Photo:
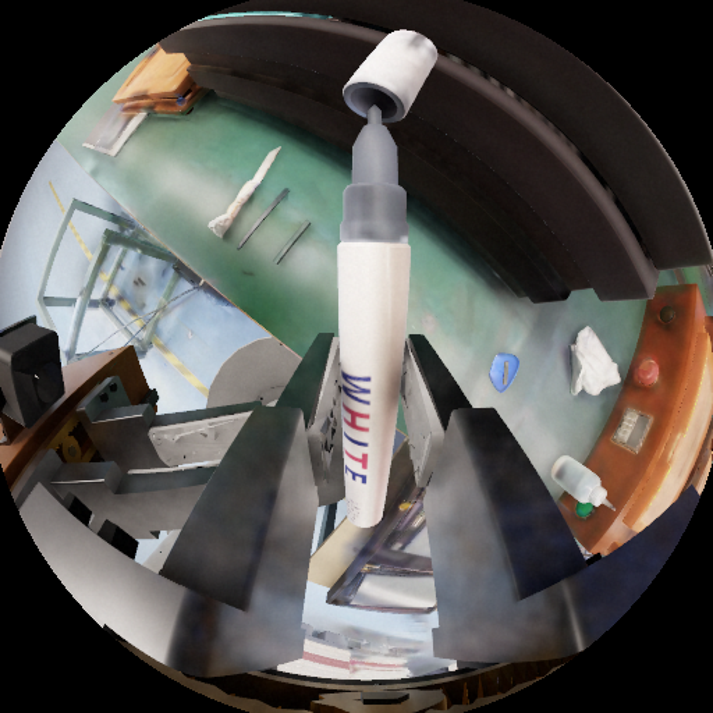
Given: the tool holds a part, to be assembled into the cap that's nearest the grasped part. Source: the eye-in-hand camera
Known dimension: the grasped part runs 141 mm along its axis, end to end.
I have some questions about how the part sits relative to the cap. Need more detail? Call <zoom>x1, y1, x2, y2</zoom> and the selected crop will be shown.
<zoom>260, 30, 460, 230</zoom>
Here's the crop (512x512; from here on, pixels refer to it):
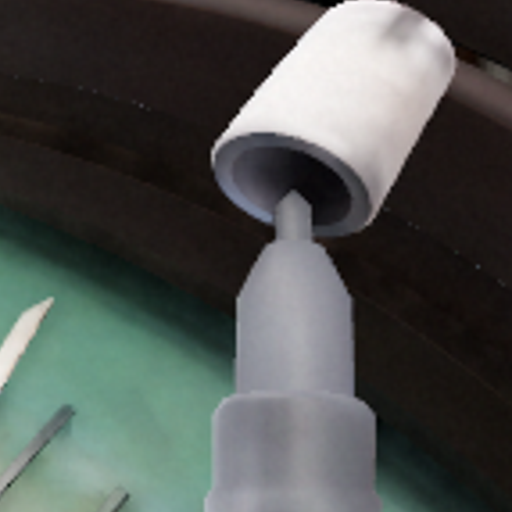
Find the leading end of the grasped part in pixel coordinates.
(293, 192)
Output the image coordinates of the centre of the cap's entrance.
(290, 187)
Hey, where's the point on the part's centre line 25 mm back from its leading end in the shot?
(294, 442)
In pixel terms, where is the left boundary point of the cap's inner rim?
(232, 162)
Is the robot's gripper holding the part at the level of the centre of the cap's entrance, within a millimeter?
Yes
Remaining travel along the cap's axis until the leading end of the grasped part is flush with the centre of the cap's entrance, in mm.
0.3 mm
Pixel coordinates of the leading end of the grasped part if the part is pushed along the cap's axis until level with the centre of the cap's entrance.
(295, 190)
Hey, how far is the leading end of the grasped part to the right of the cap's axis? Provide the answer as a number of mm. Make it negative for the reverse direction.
0.4
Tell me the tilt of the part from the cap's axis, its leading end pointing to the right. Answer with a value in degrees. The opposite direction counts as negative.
-24
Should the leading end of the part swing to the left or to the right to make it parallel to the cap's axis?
Right
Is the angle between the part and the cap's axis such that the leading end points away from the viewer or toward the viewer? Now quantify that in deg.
Toward, 6 deg
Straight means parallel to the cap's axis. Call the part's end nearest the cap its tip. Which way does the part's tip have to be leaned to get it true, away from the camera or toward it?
Away
